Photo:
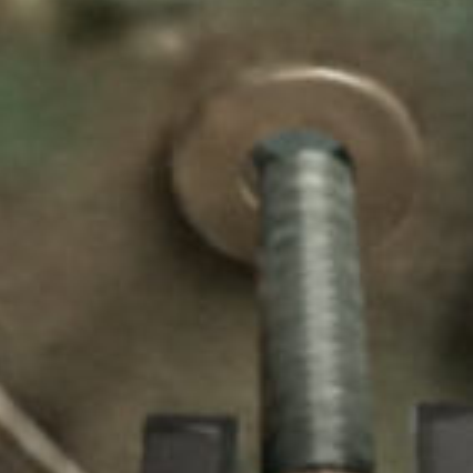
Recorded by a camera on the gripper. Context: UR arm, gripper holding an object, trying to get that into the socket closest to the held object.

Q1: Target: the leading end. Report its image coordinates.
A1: [304, 181]
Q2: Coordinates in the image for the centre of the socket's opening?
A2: [298, 176]
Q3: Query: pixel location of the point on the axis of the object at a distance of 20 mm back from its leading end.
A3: [311, 338]
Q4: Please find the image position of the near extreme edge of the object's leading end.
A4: [301, 144]
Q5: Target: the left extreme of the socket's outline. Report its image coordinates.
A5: [239, 181]
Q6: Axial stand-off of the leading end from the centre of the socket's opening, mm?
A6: 3.3 mm
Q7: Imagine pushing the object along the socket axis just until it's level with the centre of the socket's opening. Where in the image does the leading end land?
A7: [303, 161]
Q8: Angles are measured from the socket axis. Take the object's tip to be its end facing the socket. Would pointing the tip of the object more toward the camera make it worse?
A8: Yes
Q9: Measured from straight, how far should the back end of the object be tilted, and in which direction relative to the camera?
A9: 5.1°, toward the camera
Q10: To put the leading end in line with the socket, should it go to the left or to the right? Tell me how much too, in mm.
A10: 0.6 mm left
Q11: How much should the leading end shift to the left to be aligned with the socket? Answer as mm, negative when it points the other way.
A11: 0.6
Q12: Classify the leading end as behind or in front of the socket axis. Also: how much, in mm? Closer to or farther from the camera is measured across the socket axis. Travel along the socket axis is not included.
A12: 1.7 mm in front
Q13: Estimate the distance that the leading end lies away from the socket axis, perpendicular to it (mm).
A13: 1.8
